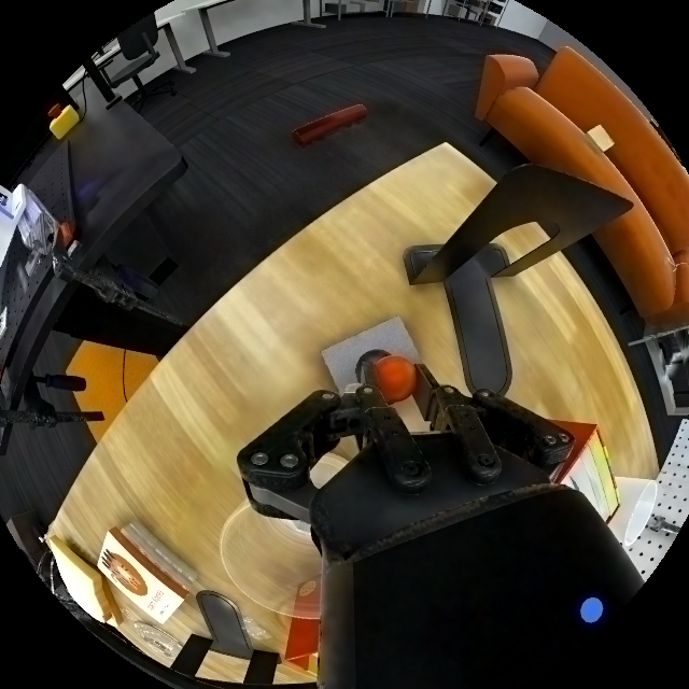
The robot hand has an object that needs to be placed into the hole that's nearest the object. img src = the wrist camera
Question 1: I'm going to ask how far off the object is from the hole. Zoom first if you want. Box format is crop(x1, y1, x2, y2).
crop(330, 330, 440, 440)
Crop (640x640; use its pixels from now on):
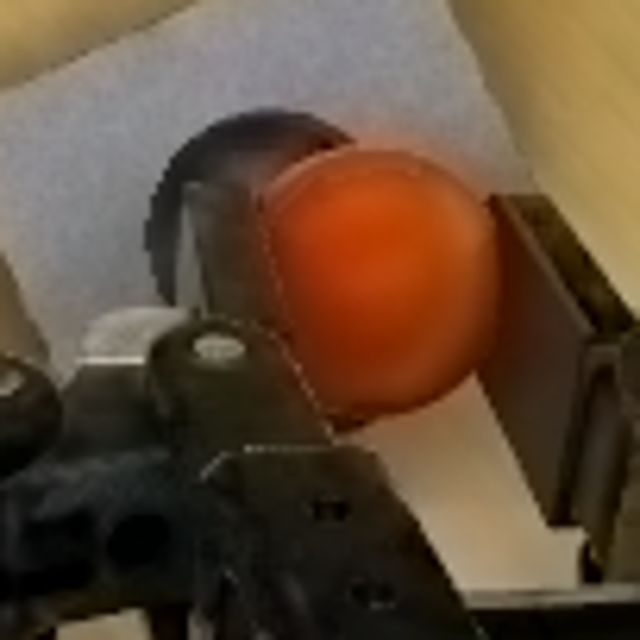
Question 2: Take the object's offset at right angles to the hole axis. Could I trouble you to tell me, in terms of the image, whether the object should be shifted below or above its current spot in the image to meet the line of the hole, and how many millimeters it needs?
Above, 5.4 mm
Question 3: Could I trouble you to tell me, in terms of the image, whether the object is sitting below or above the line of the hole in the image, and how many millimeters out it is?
Below, 5.4 mm
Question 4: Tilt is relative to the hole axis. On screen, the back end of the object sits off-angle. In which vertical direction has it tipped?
Down
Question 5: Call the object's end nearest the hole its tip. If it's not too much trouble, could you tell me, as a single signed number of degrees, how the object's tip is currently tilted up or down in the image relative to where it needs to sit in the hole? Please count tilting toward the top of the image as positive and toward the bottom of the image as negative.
+6°
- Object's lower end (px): (357, 276)
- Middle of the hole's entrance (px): (273, 235)
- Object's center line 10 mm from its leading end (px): (378, 284)
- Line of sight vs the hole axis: 9 deg
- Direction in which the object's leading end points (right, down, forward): [-0.05, 0.03, 1.00]
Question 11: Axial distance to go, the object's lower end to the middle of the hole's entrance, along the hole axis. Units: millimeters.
Hard to tell when looking along the axis: probably 0 to 19 mm. A side view would help.
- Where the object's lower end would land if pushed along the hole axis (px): (333, 278)
